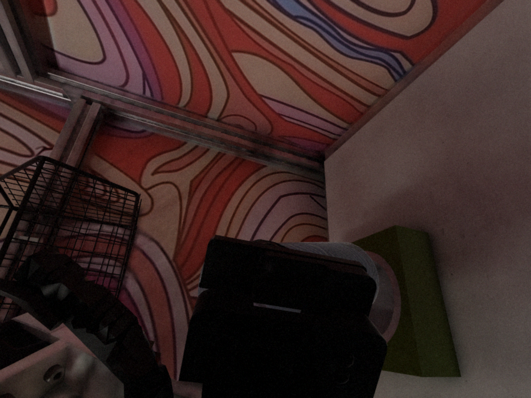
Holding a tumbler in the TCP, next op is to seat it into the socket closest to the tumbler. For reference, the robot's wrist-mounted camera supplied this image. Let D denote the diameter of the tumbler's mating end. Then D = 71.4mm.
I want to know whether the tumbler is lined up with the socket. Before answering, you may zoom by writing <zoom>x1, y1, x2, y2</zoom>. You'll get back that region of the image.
<zoom>260, 208, 450, 398</zoom>
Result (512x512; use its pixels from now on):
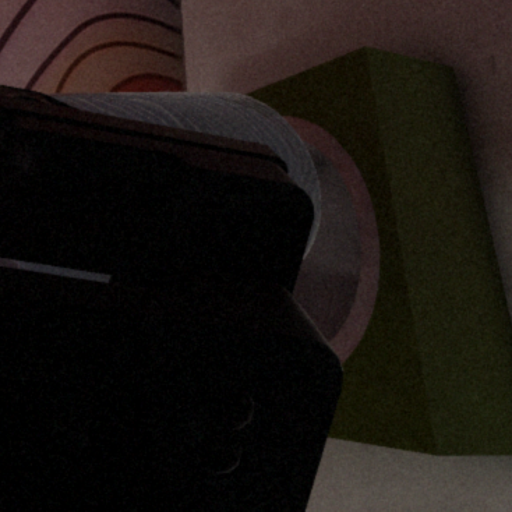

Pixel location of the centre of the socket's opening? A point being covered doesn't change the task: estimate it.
[278, 240]

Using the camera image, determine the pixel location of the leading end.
[233, 184]

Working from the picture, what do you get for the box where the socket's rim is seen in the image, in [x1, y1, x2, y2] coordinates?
[214, 135, 361, 356]

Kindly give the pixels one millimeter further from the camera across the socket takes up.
2.0

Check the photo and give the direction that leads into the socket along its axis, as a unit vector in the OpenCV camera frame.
[0.92, 0.21, 0.33]

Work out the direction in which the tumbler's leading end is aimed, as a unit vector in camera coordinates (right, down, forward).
[0.74, 0.04, 0.67]

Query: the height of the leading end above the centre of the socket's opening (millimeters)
14.2

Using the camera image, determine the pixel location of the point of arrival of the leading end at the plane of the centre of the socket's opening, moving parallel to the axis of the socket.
[264, 189]

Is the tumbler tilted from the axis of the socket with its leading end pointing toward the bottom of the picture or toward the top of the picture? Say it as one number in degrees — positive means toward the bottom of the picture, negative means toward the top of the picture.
-13

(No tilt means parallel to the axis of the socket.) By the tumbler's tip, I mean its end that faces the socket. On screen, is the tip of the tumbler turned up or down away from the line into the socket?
up

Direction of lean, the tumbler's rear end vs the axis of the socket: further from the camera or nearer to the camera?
nearer

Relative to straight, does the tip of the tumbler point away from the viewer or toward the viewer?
away

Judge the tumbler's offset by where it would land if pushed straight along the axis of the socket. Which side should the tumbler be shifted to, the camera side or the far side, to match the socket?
The camera side, 8.2 mm.

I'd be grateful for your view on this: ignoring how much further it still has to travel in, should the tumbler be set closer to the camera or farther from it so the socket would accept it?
closer

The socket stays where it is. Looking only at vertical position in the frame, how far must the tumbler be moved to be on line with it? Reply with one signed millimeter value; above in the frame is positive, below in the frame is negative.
-17.3 mm

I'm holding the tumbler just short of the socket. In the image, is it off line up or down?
up
